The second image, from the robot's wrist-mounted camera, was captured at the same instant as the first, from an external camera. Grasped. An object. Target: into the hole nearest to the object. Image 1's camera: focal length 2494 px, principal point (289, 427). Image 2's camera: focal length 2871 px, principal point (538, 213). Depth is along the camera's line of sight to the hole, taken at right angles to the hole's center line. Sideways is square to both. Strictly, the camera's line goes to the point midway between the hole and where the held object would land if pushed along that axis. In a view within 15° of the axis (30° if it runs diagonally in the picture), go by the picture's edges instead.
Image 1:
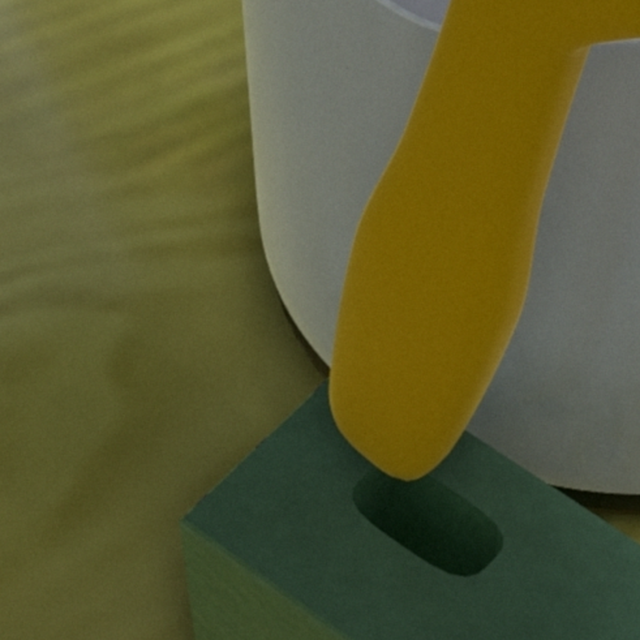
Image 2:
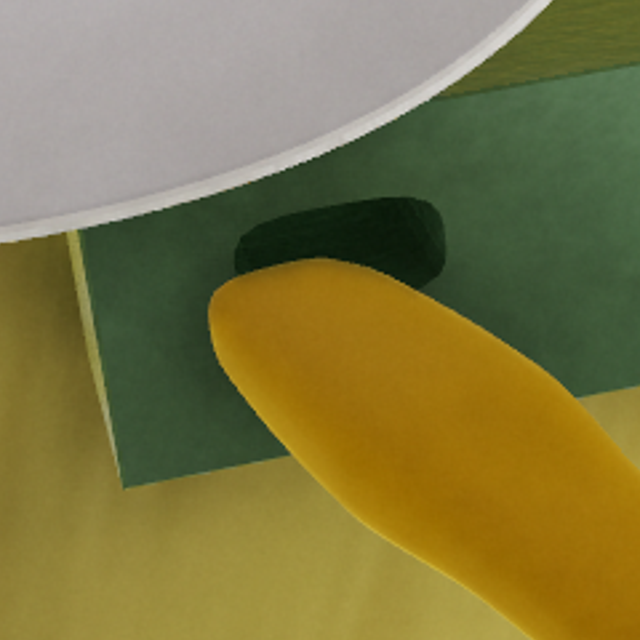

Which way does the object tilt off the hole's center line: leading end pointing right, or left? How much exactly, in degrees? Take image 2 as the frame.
left, 12°
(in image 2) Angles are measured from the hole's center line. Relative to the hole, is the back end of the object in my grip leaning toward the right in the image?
Yes
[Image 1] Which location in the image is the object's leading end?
(379, 450)
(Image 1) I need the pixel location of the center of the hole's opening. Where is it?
(427, 517)
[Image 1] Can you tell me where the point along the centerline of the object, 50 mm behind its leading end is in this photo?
(444, 253)
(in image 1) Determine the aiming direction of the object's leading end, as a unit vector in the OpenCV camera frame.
[-0.12, 0.47, 0.87]
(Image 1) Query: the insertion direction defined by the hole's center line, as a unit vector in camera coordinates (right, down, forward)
[0.04, 0.59, 0.81]
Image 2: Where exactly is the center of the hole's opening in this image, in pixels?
(341, 256)
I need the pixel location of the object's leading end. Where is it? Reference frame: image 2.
(266, 290)
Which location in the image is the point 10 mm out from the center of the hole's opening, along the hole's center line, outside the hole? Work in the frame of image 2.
(358, 288)
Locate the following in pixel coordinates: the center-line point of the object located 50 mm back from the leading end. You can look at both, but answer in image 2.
(469, 458)
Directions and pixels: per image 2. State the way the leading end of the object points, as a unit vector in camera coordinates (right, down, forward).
[-0.43, -0.27, 0.86]
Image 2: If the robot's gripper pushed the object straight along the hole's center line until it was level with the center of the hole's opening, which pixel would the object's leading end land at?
(256, 266)
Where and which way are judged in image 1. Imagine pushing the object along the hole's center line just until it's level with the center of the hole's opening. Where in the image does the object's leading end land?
(379, 480)
